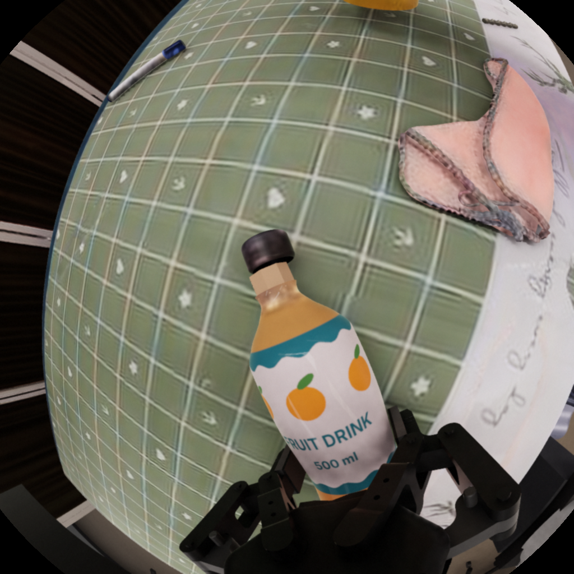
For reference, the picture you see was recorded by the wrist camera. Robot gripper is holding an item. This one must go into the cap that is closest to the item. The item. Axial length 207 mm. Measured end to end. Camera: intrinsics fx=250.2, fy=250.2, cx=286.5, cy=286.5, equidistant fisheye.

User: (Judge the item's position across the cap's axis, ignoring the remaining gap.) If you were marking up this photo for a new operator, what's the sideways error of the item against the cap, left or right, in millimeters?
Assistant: Left, 4.2 mm
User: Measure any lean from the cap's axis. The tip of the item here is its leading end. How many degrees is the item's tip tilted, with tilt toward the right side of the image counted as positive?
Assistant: -3°
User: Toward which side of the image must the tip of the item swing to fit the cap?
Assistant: Right
